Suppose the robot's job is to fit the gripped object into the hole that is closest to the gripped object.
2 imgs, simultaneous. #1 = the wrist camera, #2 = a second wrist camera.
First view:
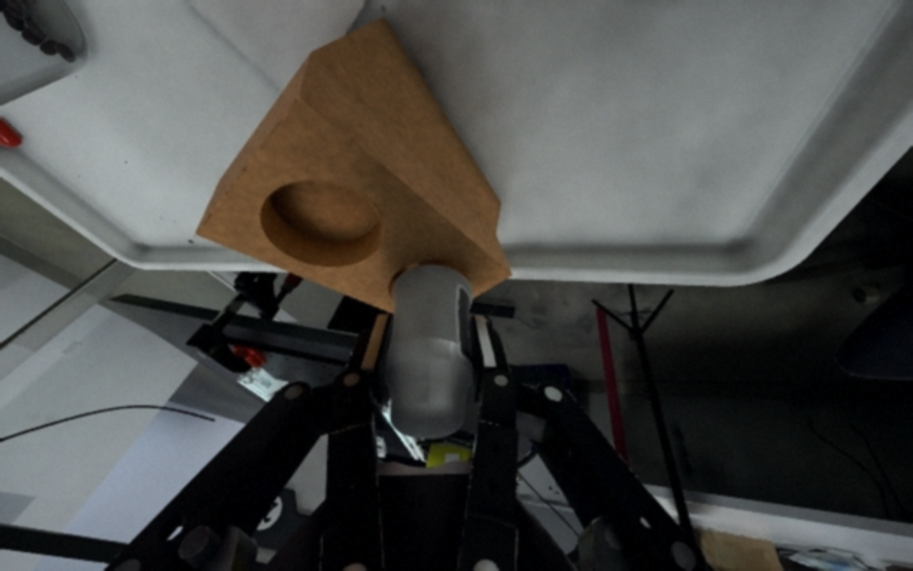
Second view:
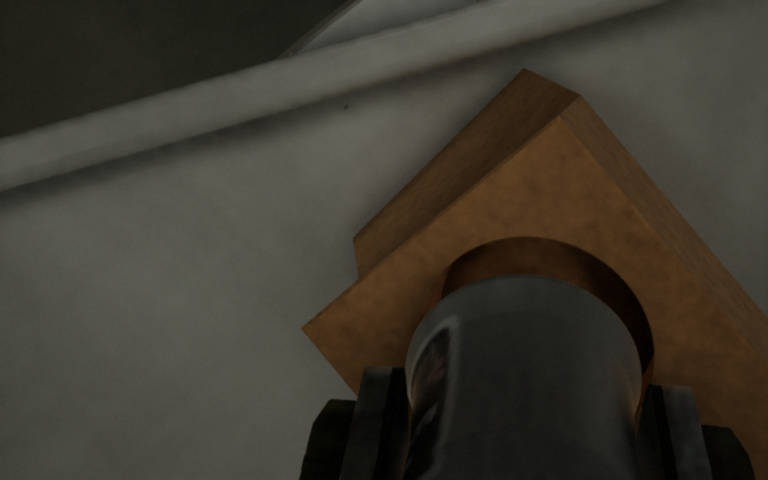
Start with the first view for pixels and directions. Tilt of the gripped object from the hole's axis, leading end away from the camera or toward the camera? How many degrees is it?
10° away
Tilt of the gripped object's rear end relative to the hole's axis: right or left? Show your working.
Leading end at [432, 294]
50 mm back along its center line: [429, 378]
If it were straight, that would be at [449, 384]
The difference has a component of 18.4 px left
At about 2.29 px/mm, that's 18.4 / 2.29 = 8.0 mm
Its rear end leans asin(8.0 / 50) = 9° that way, so its leading end points right
Answer: left
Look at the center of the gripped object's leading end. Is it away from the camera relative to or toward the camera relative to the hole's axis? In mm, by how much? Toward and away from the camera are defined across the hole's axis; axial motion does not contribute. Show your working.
The first view: leading end at [432, 294], hole at [429, 286]
The second view: leading end at [520, 374], hole at [530, 350]
Let g be the gap along the axis, d the offset away from the first view's camera, and s the offset to the right in the first view
s ≈ 0.8 mm
In the first view it looks 4.4 mm out along the axis: 0.81 g + 0.59 d = 4.4
In the second view it looks 5.0 mm out along the axis: 0.41 g - 0.82 d + 0.41 s = 5.0
Solving: g = 7.0 mm, d = -2.2 mm
Answer: 2.2 mm toward
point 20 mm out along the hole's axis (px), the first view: [435, 316]
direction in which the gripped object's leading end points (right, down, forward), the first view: [-0.03, -0.69, 0.72]
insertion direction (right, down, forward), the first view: [-0.20, -0.79, 0.58]
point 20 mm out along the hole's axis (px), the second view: [511, 392]
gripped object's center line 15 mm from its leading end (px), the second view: [520, 422]
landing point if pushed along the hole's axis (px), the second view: [527, 360]
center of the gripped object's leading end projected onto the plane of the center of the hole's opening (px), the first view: [430, 284]
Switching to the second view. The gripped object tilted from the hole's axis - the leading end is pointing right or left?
left
